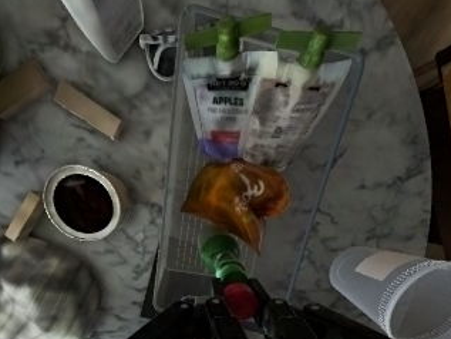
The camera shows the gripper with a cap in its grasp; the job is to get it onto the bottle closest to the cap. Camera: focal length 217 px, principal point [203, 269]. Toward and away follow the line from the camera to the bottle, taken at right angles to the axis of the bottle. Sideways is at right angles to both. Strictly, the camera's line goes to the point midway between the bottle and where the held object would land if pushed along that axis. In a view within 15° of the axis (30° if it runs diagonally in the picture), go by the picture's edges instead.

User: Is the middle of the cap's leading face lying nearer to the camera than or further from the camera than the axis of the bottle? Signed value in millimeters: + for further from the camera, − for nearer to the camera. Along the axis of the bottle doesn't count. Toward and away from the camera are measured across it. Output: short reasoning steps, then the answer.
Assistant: Leading end at [236, 298], bottle at [235, 283]
Gap along the axis ≈ 17.2 mm
Pushed straight on, it lands at [232, 288]
Its miss has a component of 3.2 px further from the camera
Scale that way ≈ 1.13 px/mm
Offset = 3.2 / 1.13 = 2.8 mm
Final answer: 2.8
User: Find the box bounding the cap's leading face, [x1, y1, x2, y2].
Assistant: [220, 282, 252, 312]
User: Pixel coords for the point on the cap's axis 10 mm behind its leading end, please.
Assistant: [239, 304]
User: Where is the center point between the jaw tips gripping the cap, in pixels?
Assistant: [232, 288]
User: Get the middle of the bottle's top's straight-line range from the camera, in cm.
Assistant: 17.5 cm
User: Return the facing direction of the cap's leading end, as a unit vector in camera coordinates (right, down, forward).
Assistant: [-0.06, -0.33, 0.94]
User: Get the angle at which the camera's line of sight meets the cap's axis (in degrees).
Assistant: 29°
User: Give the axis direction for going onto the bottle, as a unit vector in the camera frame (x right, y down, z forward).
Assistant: [-0.06, -0.33, 0.94]
